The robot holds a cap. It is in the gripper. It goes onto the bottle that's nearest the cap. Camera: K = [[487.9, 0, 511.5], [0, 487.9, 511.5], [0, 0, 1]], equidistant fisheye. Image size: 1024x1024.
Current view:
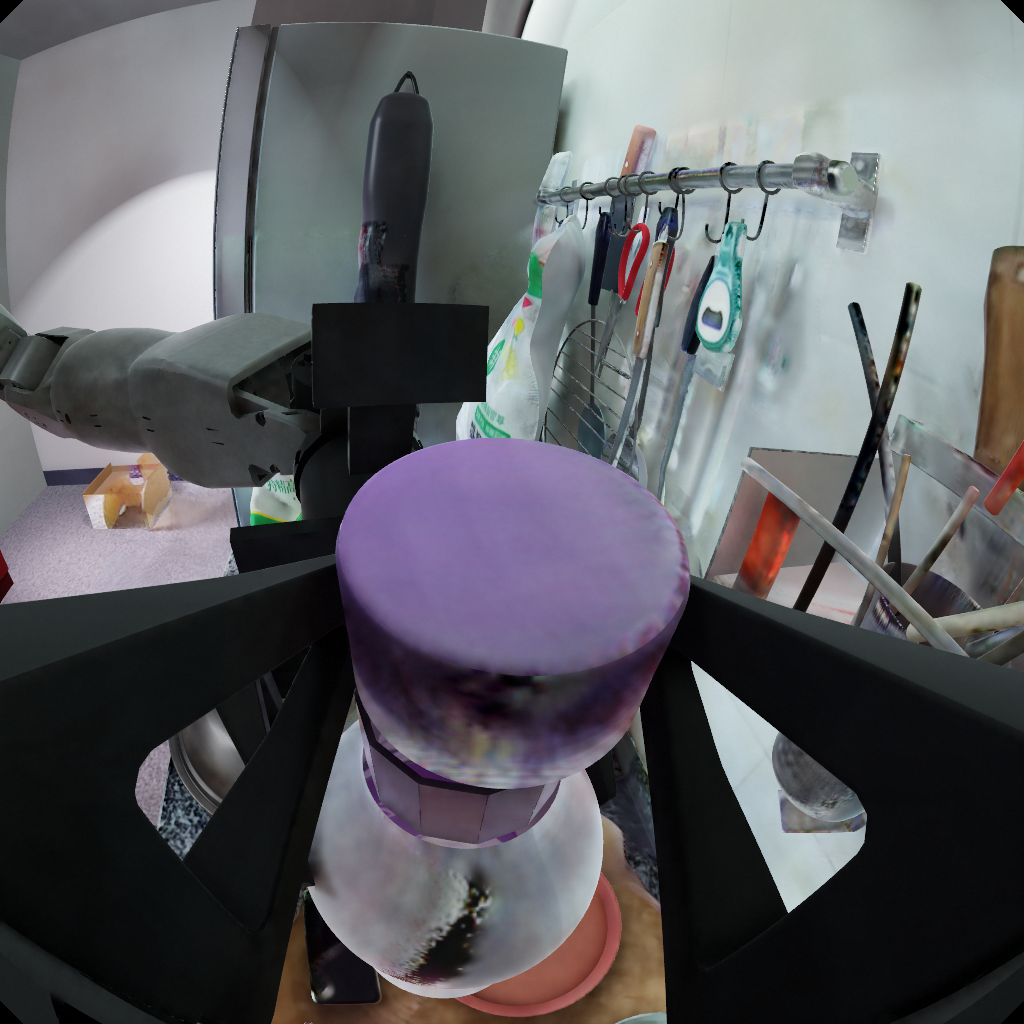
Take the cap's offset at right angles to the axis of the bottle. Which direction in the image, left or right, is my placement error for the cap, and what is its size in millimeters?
Right, 4.2 mm
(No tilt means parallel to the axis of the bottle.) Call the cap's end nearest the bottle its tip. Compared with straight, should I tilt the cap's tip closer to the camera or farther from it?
Closer to the camera.
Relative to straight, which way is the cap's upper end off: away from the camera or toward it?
Its upper end is off toward the camera.
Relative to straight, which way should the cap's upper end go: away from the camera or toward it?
Its upper end should go away from the camera.
